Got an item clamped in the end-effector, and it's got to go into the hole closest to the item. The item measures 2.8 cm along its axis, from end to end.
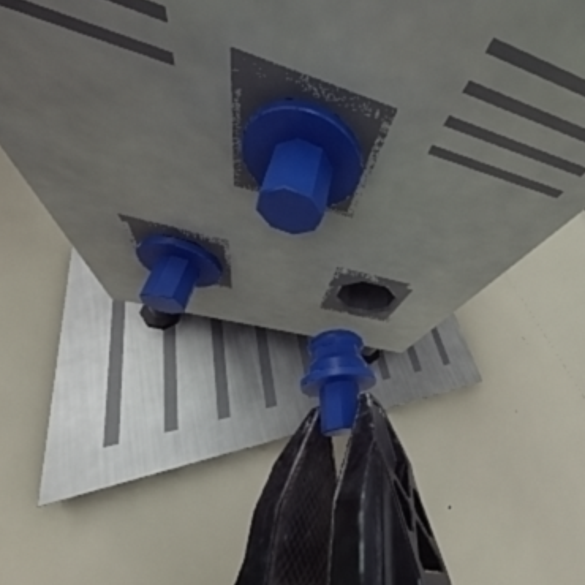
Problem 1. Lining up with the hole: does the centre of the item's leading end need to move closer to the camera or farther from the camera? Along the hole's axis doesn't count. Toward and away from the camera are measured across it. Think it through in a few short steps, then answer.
Leading end at (335, 339), hole at (365, 298)
Gap along the axis ≈ 13.8 mm
Pushed straight in, it lands at (340, 302)
Its miss has a component of 5.9 px farther from the camera
Scale that way ≈ 1.4 px/mm
Offset = 5.9 / 1.4 = 4.2 mm
Answer: closer
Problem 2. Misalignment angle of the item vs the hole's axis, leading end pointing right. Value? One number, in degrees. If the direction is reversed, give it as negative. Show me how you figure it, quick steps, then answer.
Leading end at (335, 339)
20 mm back along its center line: (340, 402)
If it were straight, that would be at (326, 403)
The difference has a component of 13.3 px right
At about 3.43 px/mm, that's 13.3 / 3.43 = 3.9 mm
Its rear end leans asin(3.9 / 20) = 11° that way, so its leading end points left
Answer: -11
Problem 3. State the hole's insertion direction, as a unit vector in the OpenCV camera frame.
[0.07, -0.84, 0.54]
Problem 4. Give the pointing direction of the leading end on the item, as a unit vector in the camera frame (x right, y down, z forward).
[-0.13, -0.82, 0.55]
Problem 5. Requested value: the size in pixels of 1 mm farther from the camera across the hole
1.4
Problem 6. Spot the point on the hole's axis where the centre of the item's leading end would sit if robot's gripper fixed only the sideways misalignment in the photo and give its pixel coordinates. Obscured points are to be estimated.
(362, 336)
